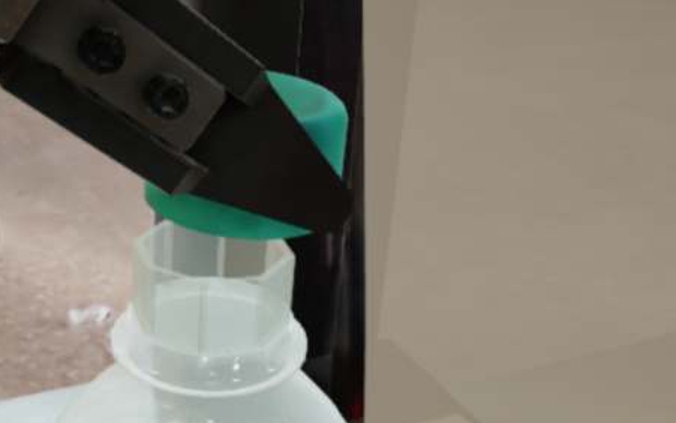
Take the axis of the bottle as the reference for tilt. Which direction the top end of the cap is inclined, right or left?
It is inclined to the right.

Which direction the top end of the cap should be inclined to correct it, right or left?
It should be inclined to the left.

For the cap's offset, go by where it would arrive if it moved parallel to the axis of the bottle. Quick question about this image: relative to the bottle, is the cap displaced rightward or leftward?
It's displaced rightward.

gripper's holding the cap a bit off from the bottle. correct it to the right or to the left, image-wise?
to the left

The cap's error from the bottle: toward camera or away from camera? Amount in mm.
Away from camera, 6.3 mm.

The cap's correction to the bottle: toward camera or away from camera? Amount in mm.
Toward camera, 6.3 mm.

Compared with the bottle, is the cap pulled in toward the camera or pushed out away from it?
Pushed out
